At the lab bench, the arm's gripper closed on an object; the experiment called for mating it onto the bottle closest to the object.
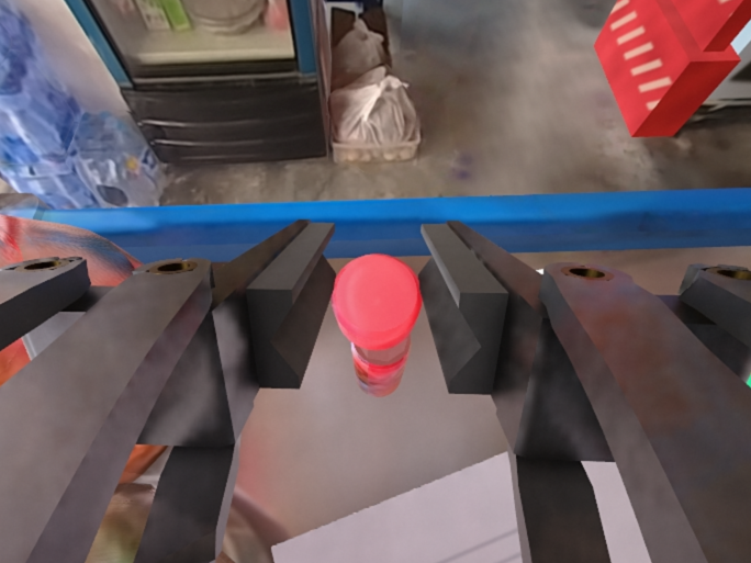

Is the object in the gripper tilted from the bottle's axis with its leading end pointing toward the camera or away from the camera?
Away
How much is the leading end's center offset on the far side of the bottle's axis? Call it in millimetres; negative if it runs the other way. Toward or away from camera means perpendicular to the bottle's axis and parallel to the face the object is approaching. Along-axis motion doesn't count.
-4.0
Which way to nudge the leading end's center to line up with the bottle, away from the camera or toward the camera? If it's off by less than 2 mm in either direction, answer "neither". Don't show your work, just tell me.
Away
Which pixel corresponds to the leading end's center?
[376, 310]
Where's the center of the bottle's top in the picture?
[383, 322]
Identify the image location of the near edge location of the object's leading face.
[373, 350]
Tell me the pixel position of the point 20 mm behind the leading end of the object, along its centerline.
[376, 291]
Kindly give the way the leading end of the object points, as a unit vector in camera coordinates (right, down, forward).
[0.03, 0.28, 0.96]
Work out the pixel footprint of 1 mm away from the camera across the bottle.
2.2
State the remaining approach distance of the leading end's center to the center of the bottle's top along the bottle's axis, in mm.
21.0 mm
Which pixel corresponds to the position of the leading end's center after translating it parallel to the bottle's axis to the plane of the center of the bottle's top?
[375, 331]
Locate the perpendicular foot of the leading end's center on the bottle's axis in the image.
[385, 301]
